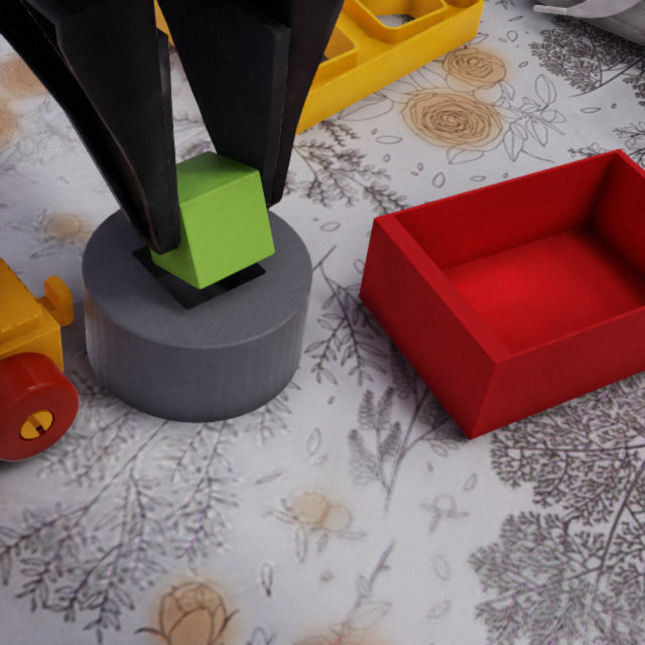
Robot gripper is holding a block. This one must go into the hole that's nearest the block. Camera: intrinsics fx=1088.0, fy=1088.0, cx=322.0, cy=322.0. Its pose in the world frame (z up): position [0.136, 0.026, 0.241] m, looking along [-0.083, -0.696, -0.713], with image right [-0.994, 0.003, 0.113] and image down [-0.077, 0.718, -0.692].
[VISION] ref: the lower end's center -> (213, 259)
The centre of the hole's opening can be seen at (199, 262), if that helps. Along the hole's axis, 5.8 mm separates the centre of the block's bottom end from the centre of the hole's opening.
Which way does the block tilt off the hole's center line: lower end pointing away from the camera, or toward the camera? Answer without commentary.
Toward
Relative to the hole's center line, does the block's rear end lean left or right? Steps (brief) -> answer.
Lower end at (213, 259)
20 mm back along its center line: (198, 192)
If it were straight, that would be at (217, 202)
The difference has a component of 18.9 px left
At about 3.83 px/mm, that's 18.9 / 3.83 = 4.9 mm
Its rear end leans asin(4.9 / 20) = 14° that way, so its lower end points right
Answer: Left
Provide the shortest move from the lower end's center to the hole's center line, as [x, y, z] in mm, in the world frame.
[4.2, -4.4, 0.0]
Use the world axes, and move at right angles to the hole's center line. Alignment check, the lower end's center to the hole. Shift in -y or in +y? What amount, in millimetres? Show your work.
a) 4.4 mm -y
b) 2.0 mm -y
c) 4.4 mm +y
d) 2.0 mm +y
Move right ≈ -4.0 mm, along [-1.00, -0.04, 0.00]
Move away from the camera ≈ 4.6 mm, along [0.04, -1.00, 0.00]
y: -4.0 × -0.04 + 4.6 × -1.0 = -4.4 mm
Answer: a
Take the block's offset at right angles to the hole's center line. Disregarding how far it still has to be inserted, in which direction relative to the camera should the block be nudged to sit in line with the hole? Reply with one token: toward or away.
away
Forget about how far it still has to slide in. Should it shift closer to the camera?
No
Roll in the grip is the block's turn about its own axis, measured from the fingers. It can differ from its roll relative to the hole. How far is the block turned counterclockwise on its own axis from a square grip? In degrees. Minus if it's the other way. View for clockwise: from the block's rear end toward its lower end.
-1
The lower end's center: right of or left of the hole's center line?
Right
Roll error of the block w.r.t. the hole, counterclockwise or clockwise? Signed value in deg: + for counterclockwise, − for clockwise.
-1
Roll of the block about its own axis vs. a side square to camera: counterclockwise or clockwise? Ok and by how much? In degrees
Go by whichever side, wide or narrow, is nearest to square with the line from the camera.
Counterclockwise, 27°
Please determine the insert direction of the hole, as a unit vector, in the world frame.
[0.00, 0.00, -1.00]
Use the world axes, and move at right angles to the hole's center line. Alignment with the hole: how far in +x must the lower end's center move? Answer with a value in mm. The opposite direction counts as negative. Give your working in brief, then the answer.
Move right ≈ -4.0 mm, along [-1.00, -0.04, 0.00]
Move away from the camera ≈ 4.6 mm, along [0.04, -1.00, 0.00]
x: -4.0 × -1.0 + 4.6 × 0.04 = 4.2 mm
Answer: 4.2
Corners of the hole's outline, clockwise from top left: (130, 252), (210, 218), (267, 272), (186, 310)
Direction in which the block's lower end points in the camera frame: [0.15, 0.85, 0.51]
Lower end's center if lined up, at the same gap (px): (199, 247)
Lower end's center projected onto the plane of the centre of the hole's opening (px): (213, 274)
